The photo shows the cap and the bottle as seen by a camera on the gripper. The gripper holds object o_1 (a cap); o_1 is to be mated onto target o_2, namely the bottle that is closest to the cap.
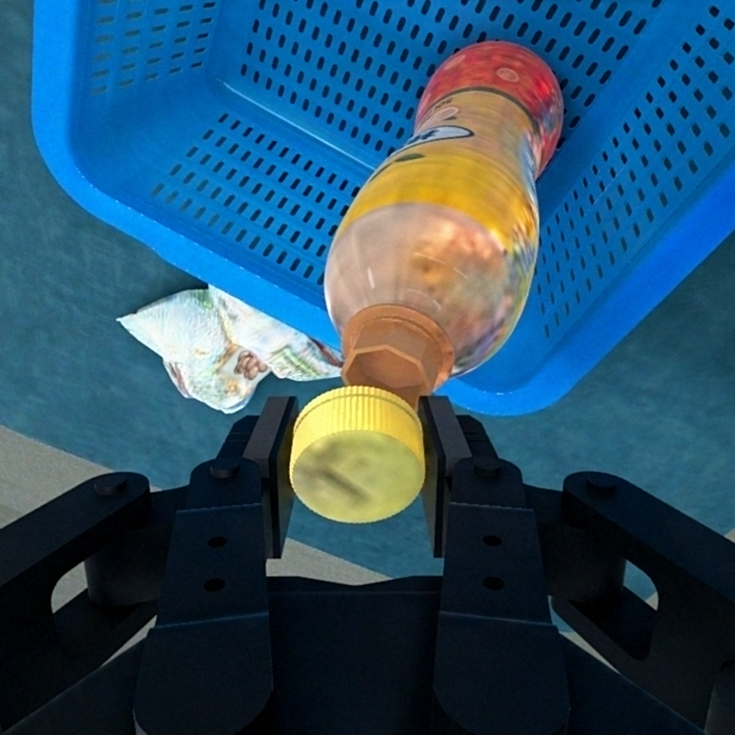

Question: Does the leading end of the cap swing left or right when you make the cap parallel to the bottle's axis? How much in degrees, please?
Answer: 14 degrees right
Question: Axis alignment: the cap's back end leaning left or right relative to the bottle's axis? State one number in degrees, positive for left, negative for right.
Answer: -14
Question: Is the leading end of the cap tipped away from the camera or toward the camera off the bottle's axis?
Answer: away
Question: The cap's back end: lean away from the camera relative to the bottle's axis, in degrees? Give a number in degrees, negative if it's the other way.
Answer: -9
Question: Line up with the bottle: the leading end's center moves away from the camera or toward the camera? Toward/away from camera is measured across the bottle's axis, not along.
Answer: away
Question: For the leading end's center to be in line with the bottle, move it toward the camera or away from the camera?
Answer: away
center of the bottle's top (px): (385, 382)
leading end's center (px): (358, 437)
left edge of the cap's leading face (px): (294, 423)
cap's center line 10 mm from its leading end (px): (358, 467)
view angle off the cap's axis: 41 degrees
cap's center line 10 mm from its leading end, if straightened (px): (346, 468)
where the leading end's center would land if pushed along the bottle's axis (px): (381, 376)
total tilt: 17 degrees
